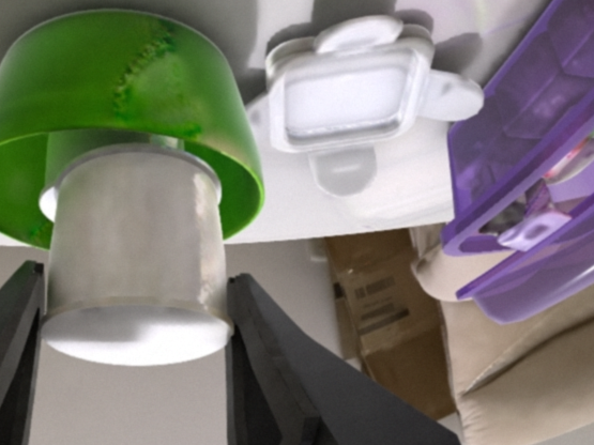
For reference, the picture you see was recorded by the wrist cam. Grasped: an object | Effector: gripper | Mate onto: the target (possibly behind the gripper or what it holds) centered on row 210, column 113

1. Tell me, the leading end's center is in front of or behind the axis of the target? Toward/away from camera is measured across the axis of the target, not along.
in front
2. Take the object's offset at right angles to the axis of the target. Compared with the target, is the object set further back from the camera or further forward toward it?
Further forward
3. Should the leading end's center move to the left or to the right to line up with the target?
left
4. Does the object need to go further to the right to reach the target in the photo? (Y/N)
N
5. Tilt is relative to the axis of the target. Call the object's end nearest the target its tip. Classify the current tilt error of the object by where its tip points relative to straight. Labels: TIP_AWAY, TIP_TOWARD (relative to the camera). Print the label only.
TIP_AWAY
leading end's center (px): (137, 192)
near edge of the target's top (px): (112, 175)
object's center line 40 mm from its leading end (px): (136, 319)
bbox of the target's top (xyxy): [38, 176, 187, 238]
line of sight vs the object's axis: 56.7°
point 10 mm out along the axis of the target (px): (111, 238)
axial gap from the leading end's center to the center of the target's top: 3.9 mm
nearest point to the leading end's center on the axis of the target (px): (112, 221)
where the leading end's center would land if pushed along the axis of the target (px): (137, 180)
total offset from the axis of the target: 23.1 mm
